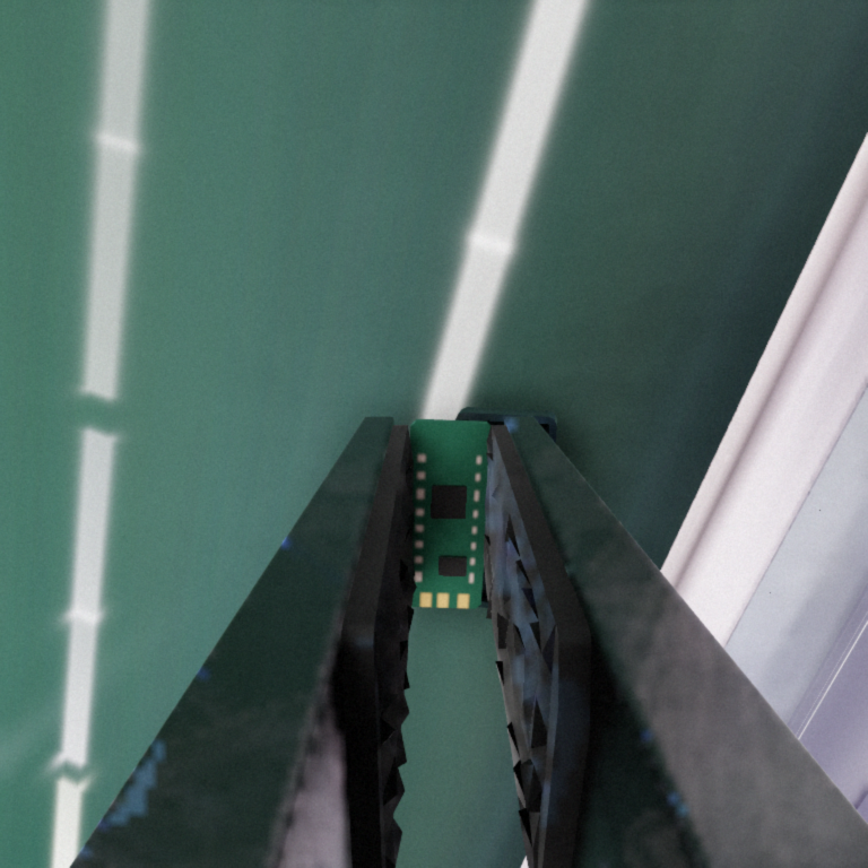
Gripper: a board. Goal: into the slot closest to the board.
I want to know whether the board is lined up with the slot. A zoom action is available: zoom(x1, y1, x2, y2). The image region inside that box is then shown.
zoom(260, 210, 730, 680)
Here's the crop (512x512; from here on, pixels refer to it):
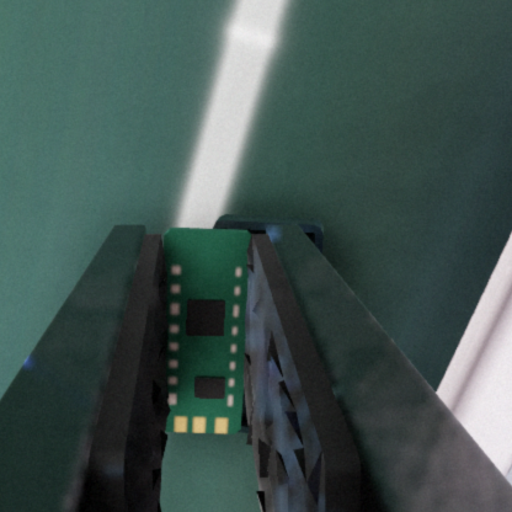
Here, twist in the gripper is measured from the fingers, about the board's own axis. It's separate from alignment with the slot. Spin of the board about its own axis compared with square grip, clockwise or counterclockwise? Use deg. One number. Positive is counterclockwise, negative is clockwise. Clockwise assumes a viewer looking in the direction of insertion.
-2
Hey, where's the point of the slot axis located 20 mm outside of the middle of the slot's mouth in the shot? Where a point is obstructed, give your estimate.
(243, 406)
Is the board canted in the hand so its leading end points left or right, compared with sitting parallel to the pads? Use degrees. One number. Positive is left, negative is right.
0
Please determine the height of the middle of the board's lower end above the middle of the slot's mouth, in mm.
9.3 mm
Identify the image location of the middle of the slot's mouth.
(263, 334)
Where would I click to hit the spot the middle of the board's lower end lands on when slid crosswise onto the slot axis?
(255, 363)
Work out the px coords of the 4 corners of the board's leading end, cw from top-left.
(164, 226), (253, 229), (239, 428), (159, 426)
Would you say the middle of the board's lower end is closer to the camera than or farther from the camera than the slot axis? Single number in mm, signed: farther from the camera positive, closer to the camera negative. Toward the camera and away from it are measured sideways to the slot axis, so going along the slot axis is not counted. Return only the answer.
-1.2
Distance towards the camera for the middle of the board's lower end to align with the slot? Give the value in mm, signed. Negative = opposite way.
-1.2
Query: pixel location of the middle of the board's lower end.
(204, 333)
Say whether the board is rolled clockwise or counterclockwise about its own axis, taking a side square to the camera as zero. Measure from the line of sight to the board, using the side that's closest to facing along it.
Clockwise
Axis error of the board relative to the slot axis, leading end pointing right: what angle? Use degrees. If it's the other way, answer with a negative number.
-13
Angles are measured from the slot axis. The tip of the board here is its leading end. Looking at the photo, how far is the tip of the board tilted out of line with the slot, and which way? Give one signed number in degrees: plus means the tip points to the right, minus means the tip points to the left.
-13°
